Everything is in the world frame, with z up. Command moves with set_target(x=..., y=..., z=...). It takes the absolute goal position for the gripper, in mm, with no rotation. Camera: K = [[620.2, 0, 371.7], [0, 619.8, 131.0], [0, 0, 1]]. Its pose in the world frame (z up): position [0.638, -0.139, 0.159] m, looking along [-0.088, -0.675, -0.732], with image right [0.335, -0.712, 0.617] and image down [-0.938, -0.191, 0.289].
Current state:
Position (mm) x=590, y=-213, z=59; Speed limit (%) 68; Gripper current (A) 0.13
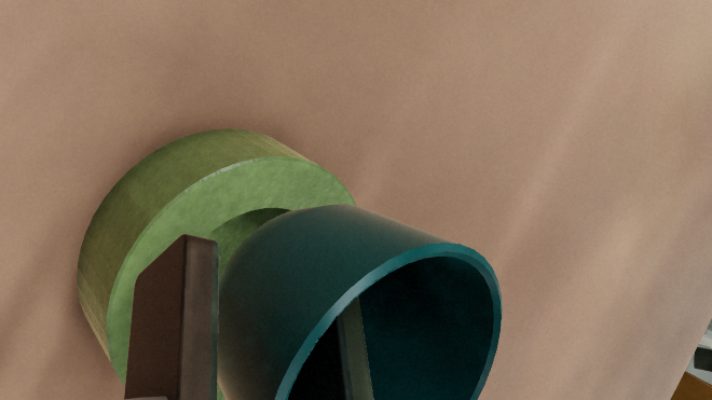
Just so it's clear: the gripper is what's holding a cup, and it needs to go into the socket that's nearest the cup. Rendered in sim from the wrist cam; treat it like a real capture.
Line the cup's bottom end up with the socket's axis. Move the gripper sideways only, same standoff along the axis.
set_target(x=567, y=-234, z=59)
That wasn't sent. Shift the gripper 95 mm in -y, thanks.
set_target(x=590, y=-308, z=59)
